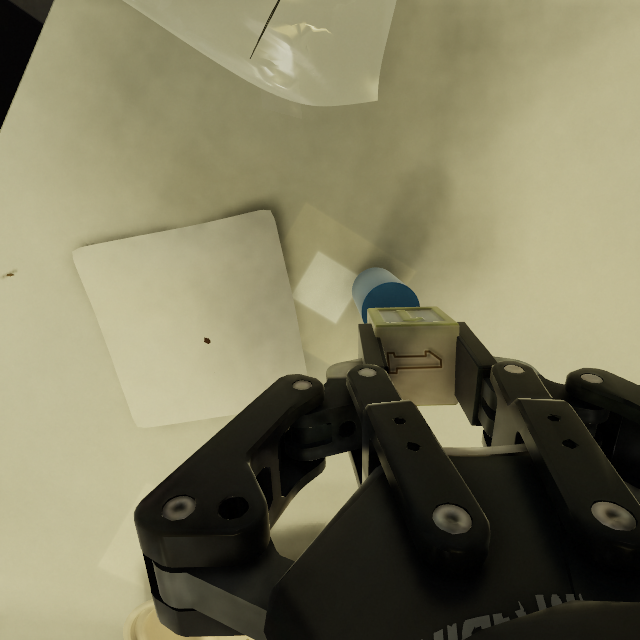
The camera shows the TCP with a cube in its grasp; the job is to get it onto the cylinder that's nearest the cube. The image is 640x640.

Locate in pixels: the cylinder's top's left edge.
(361, 311)
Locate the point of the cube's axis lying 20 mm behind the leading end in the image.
(412, 356)
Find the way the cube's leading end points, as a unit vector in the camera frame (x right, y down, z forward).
[0.01, -0.21, 0.98]
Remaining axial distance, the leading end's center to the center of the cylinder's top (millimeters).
33.6 mm
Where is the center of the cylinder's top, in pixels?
(391, 311)
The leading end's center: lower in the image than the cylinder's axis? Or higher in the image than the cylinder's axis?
Lower
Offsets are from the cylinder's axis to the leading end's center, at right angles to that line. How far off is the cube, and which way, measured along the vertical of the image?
5.7 mm toward the bottom
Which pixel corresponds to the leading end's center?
(402, 342)
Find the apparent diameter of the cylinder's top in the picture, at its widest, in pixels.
60
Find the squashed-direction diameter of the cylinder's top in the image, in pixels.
56
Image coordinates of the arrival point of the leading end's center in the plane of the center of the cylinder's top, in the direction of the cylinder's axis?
(389, 322)
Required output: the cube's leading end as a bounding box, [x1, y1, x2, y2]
[366, 304, 438, 378]
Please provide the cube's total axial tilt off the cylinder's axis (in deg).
2
